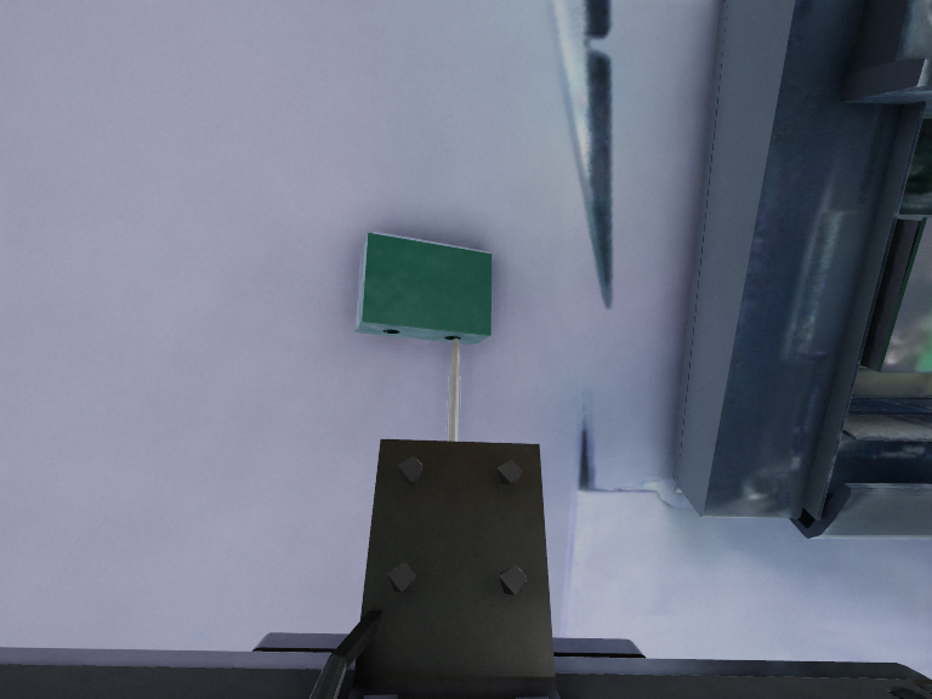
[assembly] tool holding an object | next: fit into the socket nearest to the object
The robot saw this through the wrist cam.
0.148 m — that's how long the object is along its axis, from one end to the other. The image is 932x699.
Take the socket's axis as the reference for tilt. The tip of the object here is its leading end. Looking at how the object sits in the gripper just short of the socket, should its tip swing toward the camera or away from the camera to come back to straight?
Its tip should swing 13° toward the camera.

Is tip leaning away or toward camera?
away

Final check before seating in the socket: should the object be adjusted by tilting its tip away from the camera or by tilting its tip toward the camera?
It should be adjusted by tilting its tip 13° toward the camera.

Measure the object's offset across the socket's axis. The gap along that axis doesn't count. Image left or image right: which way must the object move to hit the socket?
Image left
